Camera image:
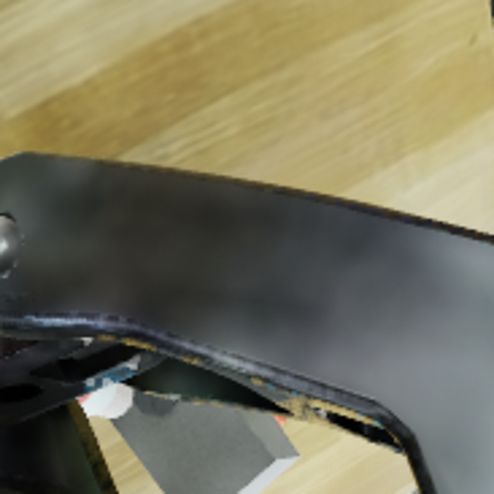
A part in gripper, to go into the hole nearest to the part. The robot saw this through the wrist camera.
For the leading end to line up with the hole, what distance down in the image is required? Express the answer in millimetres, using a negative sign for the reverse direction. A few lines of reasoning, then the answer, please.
Leading end at [129, 403], hole at [155, 392]
Gap along the axis ≈ 14.1 mm
Pushed straight in, it lands at [153, 405]
Its miss has a component of 13.7 px down in the image
Scale that way ≈ 3.82 px/mm
Offset = 13.7 / 3.82 = 3.6 mm
Answer: -3.6
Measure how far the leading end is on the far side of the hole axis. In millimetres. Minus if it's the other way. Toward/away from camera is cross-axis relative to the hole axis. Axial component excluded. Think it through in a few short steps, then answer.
Leading end at [129, 403], hole at [155, 392]
Gap along the axis ≈ 14.1 mm
Pushed straight in, it lands at [153, 405]
Its miss has a component of 1.0 px away from the camera
Scale that way ≈ 3.47 px/mm
Offset = 1.0 / 3.47 = 0.3 mm
Answer: 0.3
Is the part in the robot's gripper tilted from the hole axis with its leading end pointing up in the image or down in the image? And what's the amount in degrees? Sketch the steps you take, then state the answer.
Leading end at [129, 403]
10 mm back along its center line: [108, 393]
If it were straight, that would be at [110, 400]
The difference has a component of 7.0 px up in the image
At about 4.3 px/mm, that's 7.0 / 4.3 = 1.6 mm
Its rear end leans asin(1.6 / 10) = 9° that way, so its leading end points down in the image
Answer: 9° down
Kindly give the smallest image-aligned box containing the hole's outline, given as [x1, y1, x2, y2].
[133, 367, 179, 417]
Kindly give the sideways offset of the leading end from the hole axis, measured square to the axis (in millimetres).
3.6
